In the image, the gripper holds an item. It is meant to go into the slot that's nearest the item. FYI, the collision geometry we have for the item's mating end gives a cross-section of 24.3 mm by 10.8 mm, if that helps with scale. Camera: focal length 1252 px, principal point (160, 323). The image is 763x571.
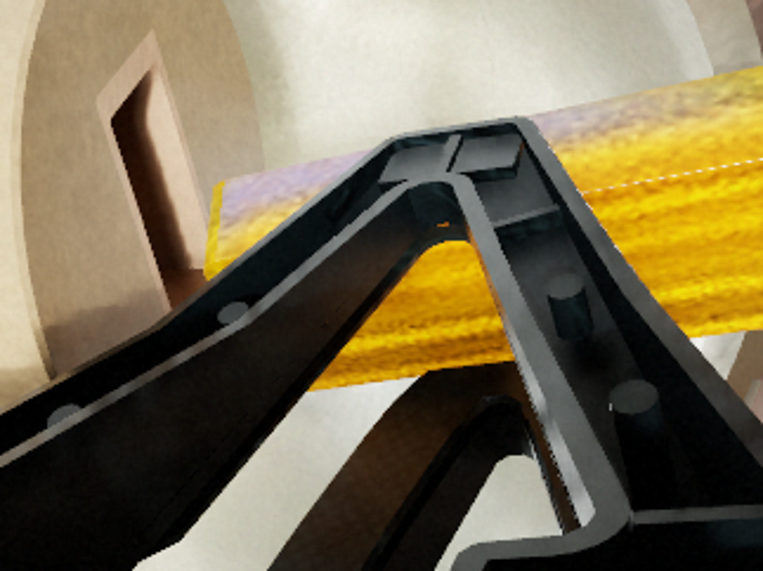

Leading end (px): (237, 292)
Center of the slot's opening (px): (168, 200)
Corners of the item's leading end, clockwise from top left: (207, 184), (271, 315), (265, 393), (197, 265)
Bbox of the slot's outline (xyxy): [109, 59, 217, 337]
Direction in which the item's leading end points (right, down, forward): [-0.93, 0.13, 0.35]
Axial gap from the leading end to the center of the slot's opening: 7.5 mm
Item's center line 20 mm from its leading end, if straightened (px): (426, 288)
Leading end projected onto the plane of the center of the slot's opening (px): (173, 294)
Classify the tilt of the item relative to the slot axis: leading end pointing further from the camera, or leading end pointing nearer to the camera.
Nearer
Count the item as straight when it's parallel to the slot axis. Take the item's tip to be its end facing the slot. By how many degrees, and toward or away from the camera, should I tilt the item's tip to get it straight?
6 degrees, away from the camera.
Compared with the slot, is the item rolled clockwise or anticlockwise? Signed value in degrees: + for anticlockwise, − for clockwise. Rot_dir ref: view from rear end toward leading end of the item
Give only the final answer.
17
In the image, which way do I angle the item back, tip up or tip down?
Tip up
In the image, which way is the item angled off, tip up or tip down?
Tip down
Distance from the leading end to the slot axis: 10.0 mm
